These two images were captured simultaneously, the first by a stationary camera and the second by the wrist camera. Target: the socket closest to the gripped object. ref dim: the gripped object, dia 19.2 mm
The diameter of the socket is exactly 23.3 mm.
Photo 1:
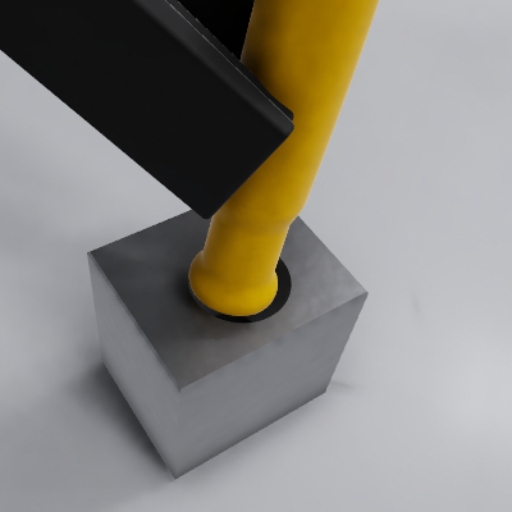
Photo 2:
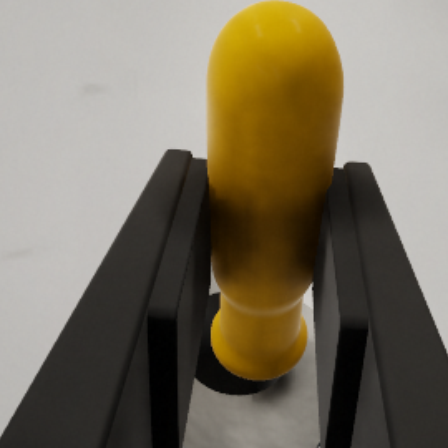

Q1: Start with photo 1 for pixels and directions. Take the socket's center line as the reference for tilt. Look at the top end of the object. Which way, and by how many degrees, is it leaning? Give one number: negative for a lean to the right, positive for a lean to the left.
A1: -6°
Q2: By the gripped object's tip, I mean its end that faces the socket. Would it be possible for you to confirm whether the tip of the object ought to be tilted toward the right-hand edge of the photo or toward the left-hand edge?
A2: It ought to be tilted toward the right-hand edge.
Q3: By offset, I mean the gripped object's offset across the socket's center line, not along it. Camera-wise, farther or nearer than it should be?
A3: Nearer
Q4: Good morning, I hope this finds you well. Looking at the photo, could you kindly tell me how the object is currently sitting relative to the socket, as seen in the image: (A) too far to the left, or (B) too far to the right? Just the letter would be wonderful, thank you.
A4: A
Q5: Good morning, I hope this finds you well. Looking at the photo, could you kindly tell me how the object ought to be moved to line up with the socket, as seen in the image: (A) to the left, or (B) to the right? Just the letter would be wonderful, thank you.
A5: B
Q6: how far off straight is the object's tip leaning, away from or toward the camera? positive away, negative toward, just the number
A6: -9°
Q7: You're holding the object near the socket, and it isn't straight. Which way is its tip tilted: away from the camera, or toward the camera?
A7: toward
